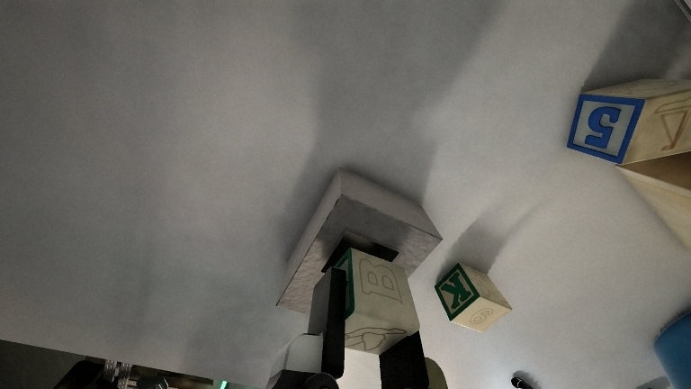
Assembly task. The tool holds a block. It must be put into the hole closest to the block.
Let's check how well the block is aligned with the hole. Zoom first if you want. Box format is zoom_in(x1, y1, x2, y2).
zoom_in(280, 190, 460, 370)
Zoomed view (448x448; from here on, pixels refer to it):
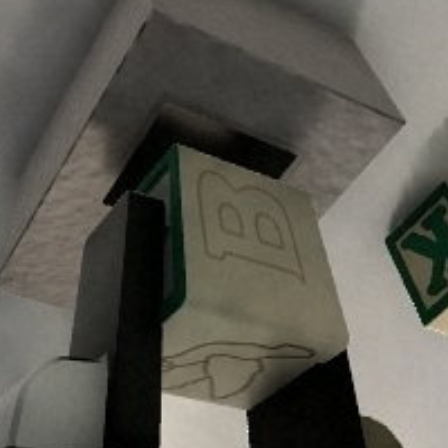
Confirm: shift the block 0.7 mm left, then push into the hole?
No. Tilt the block's rear end 7° towards the camera, pivoting on its leading end. Then make that move, and push it straight in.
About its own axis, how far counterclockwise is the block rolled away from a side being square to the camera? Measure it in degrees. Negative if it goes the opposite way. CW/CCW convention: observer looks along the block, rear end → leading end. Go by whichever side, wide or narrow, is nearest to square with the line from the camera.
-35
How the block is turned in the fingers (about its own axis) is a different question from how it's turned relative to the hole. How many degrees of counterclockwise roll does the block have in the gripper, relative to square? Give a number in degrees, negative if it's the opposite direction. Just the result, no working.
-2
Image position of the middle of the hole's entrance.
(198, 179)
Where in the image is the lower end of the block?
(204, 206)
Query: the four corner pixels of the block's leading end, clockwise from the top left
(176, 138), (309, 187), (228, 261), (104, 224)
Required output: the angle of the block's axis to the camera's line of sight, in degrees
55
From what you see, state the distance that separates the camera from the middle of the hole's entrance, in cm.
12.7 cm
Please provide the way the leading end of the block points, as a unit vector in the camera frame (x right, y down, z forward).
[-0.03, -0.58, 0.81]
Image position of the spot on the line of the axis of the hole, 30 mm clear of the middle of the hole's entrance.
(214, 309)
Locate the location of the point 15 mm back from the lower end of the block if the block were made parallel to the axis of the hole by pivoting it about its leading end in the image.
(213, 270)
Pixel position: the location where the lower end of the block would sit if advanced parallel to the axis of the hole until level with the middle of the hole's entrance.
(201, 179)
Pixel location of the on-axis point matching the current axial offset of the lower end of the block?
(201, 206)
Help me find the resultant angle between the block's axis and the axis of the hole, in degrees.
8
